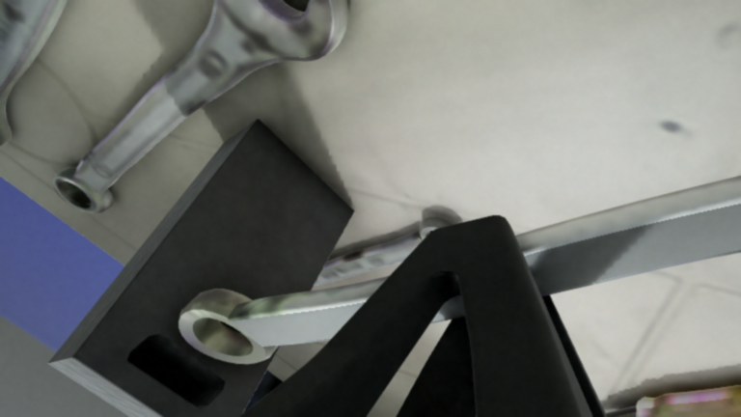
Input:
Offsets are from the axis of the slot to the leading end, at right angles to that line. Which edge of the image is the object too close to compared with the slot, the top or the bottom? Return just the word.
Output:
top

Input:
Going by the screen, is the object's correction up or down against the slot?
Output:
The correction is down on the screen.

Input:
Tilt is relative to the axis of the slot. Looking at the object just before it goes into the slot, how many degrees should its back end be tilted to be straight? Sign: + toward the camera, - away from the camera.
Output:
+18°

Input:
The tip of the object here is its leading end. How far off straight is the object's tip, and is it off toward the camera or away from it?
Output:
18°, toward the camera

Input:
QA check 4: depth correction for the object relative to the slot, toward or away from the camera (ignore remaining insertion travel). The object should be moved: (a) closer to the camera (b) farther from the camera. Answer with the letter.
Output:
a

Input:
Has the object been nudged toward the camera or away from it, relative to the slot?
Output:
Away from it
